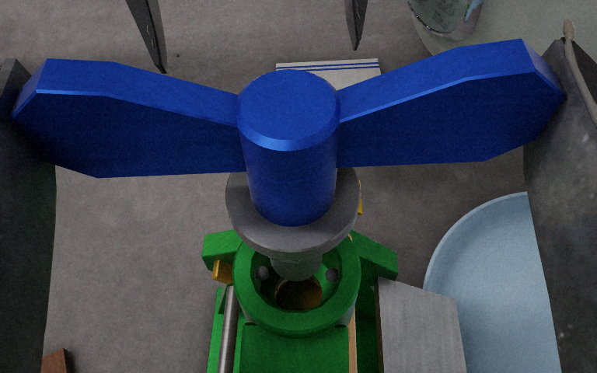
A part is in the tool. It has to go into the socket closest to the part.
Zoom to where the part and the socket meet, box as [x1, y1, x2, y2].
[210, 140, 410, 340]
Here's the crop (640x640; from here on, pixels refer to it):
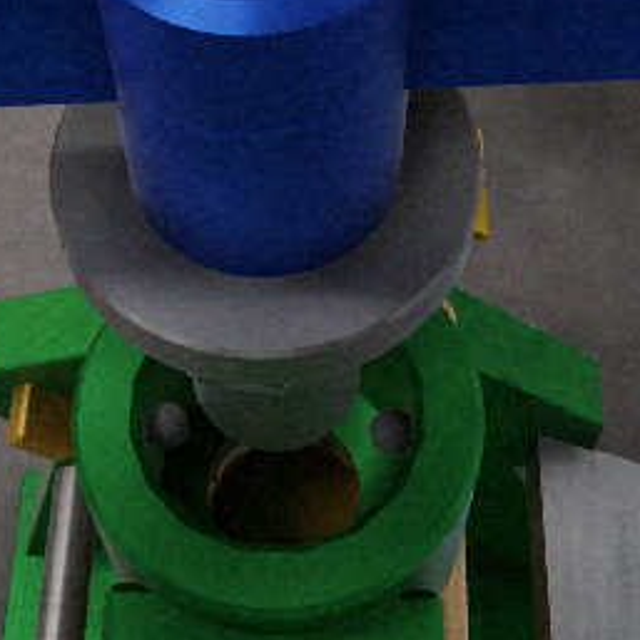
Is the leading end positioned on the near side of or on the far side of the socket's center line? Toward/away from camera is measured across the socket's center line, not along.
far side
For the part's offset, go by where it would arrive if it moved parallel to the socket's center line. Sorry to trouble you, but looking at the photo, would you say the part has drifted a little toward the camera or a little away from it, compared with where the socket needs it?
away
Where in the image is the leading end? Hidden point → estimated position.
[277, 380]
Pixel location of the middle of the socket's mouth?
[276, 407]
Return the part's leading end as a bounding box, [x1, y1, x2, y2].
[195, 306, 360, 459]
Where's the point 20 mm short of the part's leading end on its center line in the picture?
[270, 248]
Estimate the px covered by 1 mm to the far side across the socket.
12.9
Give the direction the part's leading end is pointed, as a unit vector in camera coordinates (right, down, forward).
[0.02, 0.54, 0.84]
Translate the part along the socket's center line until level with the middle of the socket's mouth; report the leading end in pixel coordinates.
[277, 382]
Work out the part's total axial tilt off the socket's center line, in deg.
0
